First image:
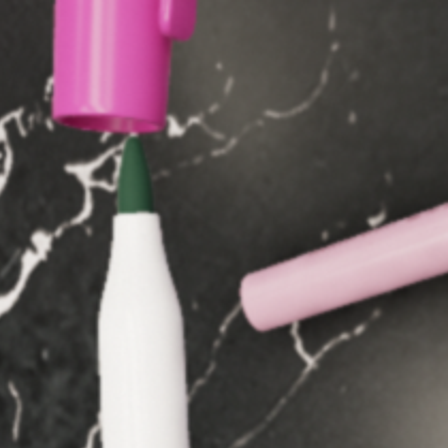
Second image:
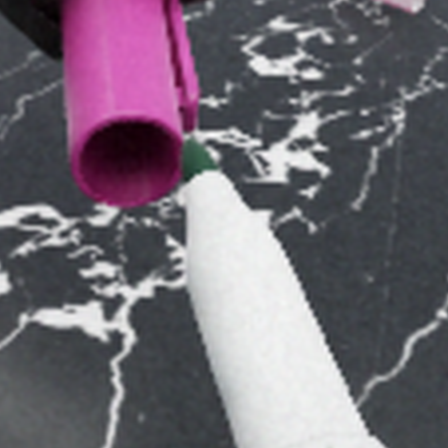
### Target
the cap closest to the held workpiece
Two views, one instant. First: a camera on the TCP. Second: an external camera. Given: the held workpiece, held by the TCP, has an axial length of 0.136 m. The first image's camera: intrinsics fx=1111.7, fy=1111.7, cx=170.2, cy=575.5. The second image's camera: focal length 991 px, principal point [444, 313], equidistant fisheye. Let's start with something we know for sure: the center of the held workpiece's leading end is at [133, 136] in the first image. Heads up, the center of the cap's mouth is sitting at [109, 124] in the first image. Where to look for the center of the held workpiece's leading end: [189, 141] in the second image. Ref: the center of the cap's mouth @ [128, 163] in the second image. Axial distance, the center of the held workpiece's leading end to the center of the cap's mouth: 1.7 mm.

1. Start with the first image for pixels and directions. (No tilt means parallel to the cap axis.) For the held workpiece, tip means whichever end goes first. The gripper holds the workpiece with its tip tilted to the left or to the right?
The tip is tilted to the left.
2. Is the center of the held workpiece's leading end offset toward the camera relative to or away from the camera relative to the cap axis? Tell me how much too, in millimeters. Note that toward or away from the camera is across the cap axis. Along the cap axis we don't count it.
5.8 mm toward
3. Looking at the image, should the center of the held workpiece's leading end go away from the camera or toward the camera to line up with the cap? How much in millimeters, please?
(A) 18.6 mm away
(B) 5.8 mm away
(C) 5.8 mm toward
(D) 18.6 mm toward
B
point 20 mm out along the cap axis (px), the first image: [99, 337]
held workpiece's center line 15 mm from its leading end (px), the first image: [139, 306]
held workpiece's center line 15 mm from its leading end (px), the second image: [231, 256]
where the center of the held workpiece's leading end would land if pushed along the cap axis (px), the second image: [187, 130]
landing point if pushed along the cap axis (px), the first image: [134, 116]
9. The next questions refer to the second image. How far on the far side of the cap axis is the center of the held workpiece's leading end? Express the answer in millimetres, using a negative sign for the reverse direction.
-2.4
